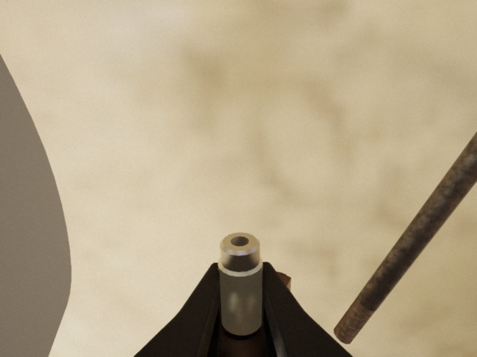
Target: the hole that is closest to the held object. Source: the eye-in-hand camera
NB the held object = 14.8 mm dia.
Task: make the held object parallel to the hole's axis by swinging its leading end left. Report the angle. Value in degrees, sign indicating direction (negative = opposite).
0.8
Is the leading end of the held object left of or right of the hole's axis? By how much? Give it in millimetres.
right, 0.4 mm
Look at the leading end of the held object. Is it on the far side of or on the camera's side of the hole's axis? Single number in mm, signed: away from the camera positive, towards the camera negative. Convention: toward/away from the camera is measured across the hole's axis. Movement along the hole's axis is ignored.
-2.0
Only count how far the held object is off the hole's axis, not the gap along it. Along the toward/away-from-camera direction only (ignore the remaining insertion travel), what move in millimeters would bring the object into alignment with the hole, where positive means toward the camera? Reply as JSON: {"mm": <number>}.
{"mm": -2.0}
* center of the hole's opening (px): (240,320)
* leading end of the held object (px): (242,322)
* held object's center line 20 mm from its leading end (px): (240,276)
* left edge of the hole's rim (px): (217,320)
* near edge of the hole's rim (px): (241,340)
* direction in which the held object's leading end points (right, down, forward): [0.03, 0.94, 0.34]
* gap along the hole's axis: 1.2 mm
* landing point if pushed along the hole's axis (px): (242,325)
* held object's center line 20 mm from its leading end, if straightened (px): (241,276)
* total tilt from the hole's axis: 0.8°
